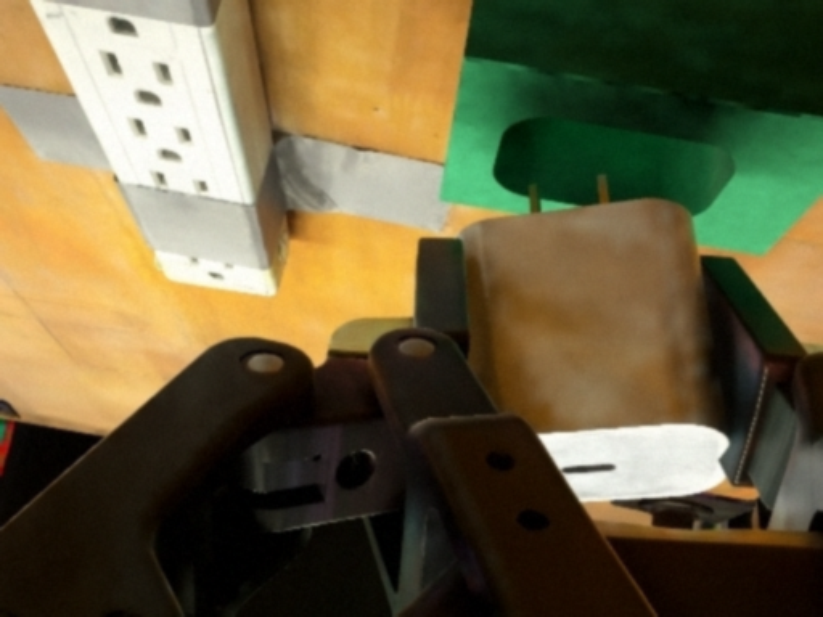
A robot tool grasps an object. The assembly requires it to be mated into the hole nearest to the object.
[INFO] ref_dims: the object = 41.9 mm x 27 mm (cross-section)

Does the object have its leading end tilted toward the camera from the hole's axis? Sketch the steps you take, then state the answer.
If it were straight, the object would be seen about 60° from end-on
It's seen about 50° from end-on
Its tail end leans 60 - 50 = 10° toward the camera, so its leading end points away from the camera
=> No
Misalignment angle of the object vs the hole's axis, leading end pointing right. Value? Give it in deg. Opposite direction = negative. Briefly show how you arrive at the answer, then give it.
Leading end at (568, 185)
50 mm back along its center line: (585, 424)
If it were straight, that would be at (538, 441)
The difference has a component of 44.7 px right
At about 6.15 px/mm, that's 44.7 / 6.15 = 7.3 mm
Its tail end leans asin(7.3 / 50) = 8° that way, so its leading end points left
=> -8
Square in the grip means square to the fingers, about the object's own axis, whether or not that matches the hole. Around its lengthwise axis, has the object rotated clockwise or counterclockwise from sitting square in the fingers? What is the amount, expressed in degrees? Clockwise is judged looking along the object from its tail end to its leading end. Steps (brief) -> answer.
Across its leading end, its midline runs from (530, 190) to (606, 180)
Square in the fingers, that would run from (530, 183) to (605, 187)
So it's rolled about 17° counterclockwise
=> Counterclockwise, 17°
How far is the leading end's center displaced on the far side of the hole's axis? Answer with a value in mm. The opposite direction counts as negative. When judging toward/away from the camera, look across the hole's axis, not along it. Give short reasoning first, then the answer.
Leading end at (568, 185), hole at (609, 172)
Gap along the axis ≈ 10.6 mm
Pushed straight in, it lands at (573, 137)
Its miss has a component of 31.8 px toward the camera
Scale that way ≈ 2.71 px/mm
Offset = 31.8 / 2.71 = 11.7 mm
=> -11.7
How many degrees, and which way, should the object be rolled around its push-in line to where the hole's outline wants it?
18° clockwise.
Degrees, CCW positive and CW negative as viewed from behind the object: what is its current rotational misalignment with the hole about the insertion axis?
18°
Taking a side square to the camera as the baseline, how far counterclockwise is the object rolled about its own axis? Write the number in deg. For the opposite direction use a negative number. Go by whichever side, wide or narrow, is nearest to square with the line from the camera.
3
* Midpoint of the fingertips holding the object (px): (564, 293)
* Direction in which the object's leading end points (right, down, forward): [0.03, -0.84, 0.55]
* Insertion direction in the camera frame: [0.16, -0.92, 0.37]
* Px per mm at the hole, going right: 5.0
